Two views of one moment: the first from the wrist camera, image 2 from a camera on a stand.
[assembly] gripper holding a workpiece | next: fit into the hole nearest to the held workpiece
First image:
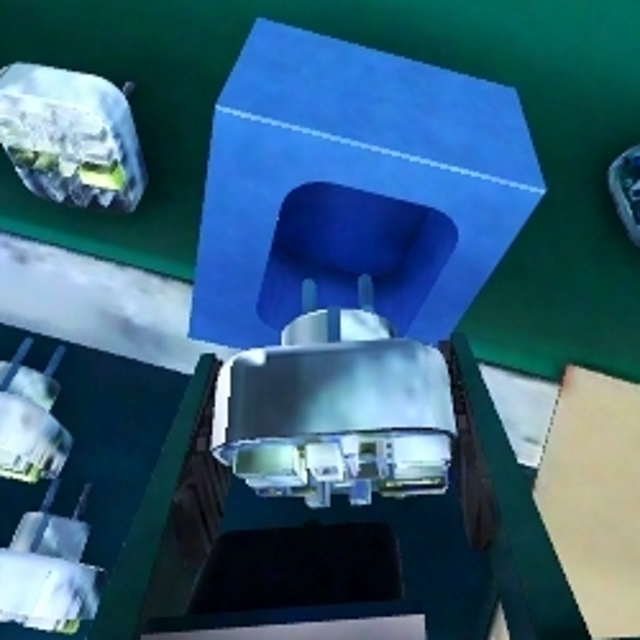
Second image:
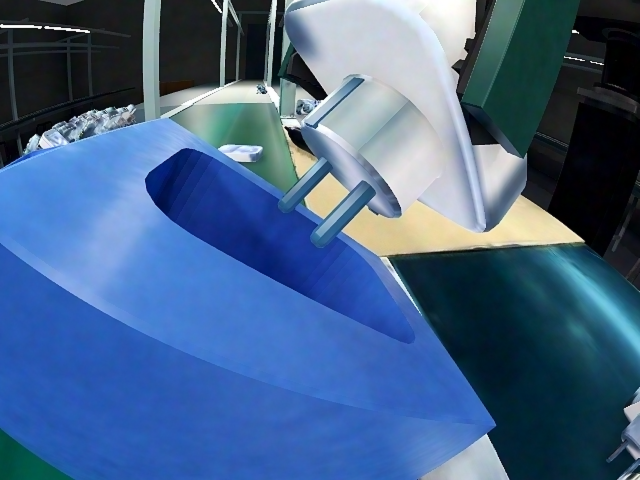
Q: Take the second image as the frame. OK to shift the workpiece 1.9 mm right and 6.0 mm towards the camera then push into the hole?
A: No. That move goes the wrong way. Tilt the workpiece's tail end 6 degrees left and 13 degrees towards the camera, pivoting on its leading end. Turn it 19 degrees clockwise, as seen from its tail end. Move the workpiece 1.9 mm right and 6.0 mm away from the camera. Then guide it straight in.
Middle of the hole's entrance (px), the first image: (348, 278)
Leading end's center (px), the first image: (336, 277)
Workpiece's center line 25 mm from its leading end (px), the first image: (339, 349)
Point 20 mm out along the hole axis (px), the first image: (344, 326)
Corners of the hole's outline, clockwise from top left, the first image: (289, 171), (472, 217), (392, 356), (251, 326)
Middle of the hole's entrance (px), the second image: (295, 237)
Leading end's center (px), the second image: (295, 225)
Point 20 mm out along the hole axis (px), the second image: (340, 181)
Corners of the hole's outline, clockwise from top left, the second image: (122, 192), (191, 142), (364, 255), (429, 354)
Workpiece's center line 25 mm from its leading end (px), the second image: (361, 158)
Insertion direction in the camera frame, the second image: [-0.61, 0.76, 0.24]
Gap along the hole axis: 4.3 mm
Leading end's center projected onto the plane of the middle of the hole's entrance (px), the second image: (286, 238)
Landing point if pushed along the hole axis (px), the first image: (337, 268)
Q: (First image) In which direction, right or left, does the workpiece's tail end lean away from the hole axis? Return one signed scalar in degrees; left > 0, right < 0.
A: -8
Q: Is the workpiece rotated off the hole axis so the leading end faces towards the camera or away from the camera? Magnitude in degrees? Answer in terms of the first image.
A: 12 degrees towards
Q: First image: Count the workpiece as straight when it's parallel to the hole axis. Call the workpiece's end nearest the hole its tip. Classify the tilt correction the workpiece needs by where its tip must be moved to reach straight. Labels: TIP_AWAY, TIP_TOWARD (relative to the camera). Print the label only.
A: TIP_AWAY
